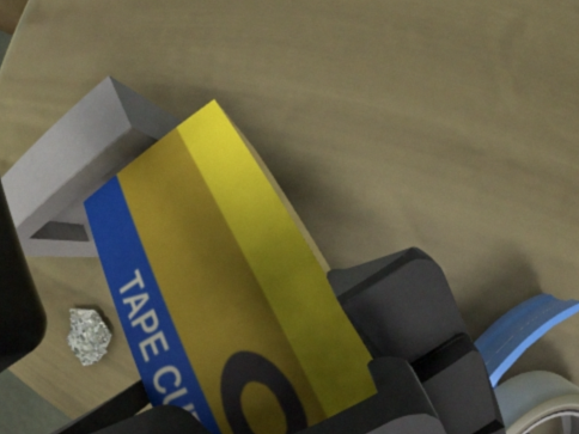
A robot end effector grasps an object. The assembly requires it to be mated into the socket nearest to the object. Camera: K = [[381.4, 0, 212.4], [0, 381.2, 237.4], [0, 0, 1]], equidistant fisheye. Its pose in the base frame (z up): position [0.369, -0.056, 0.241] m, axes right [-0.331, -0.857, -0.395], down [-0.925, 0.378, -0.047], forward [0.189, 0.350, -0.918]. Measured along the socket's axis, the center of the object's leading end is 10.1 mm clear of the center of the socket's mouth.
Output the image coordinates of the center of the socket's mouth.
(105,206)
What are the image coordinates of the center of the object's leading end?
(173,174)
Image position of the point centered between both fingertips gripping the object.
(247,336)
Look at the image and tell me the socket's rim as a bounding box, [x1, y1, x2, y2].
[28, 155, 183, 241]
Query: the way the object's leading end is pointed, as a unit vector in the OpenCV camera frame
[-0.40, -0.81, 0.44]
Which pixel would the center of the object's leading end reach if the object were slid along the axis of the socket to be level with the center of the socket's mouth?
(166,159)
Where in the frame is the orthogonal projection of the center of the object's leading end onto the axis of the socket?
(111,220)
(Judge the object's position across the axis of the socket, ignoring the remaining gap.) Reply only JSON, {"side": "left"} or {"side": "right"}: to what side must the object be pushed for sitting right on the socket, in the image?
{"side": "left"}
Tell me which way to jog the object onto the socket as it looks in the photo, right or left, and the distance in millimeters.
Left, 42.7 millimeters
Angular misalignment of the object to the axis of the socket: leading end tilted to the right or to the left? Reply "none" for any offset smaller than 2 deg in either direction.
none
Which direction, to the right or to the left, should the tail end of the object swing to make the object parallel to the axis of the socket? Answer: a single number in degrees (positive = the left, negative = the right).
-1
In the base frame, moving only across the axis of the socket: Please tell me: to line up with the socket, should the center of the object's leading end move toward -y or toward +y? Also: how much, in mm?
+y, 49.1 mm
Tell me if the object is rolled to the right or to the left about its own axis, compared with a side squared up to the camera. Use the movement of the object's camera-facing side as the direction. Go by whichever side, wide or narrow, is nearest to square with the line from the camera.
Left
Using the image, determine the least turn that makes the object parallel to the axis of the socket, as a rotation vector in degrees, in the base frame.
[1, -12, -5]
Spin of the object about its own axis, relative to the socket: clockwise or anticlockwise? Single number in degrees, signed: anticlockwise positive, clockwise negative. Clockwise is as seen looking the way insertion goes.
-3
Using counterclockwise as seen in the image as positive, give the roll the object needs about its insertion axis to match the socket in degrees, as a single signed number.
3
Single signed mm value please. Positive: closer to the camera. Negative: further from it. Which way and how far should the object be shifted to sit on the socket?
-25.2
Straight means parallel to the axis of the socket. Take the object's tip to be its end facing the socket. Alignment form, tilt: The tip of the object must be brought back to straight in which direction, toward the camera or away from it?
The tip must be brought back 13° toward the camera.
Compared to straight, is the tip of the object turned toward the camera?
No
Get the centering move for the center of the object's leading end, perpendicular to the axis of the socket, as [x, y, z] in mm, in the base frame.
[-5.6, 49.1, -2.8]
